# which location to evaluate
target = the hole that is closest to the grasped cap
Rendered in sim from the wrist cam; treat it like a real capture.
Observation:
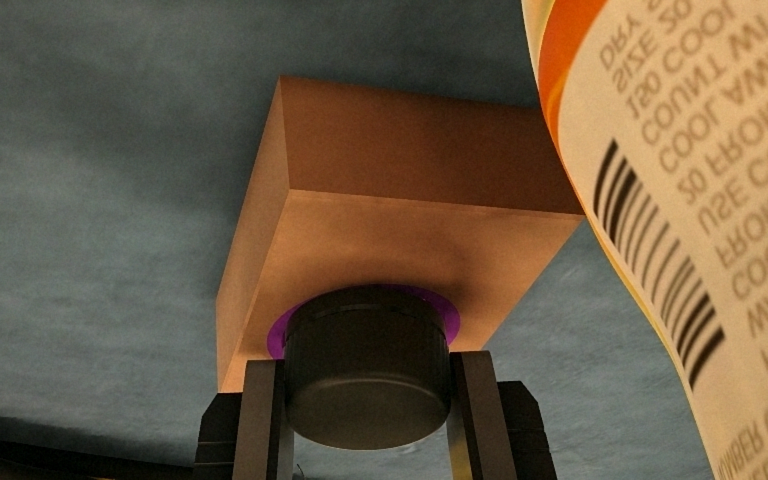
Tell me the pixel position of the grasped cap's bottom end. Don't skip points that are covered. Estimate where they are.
(365, 331)

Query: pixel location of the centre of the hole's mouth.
(364, 336)

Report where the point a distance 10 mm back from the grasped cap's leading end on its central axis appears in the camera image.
(366, 380)

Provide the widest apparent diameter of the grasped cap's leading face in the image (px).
160

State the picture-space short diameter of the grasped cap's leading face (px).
86

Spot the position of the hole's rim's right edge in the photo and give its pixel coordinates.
(446, 324)

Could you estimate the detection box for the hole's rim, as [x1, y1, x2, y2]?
[281, 292, 446, 374]

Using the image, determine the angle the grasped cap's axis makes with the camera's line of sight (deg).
57.8

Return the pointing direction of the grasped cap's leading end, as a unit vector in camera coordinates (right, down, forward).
[-0.02, -0.79, 0.62]

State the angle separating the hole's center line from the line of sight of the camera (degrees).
61.5

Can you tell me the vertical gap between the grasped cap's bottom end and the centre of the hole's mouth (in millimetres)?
2.1

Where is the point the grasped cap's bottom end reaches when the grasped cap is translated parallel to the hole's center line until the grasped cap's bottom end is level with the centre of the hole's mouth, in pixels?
(364, 321)

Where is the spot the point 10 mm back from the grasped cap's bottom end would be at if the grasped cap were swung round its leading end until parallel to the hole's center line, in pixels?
(372, 381)

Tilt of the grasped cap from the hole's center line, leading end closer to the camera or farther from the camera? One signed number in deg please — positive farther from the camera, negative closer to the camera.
3.6

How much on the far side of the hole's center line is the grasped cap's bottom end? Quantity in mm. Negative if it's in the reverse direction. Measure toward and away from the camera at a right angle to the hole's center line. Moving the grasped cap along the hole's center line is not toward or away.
-5.7

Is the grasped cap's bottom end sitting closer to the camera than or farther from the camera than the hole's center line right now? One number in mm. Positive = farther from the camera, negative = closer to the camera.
-5.7
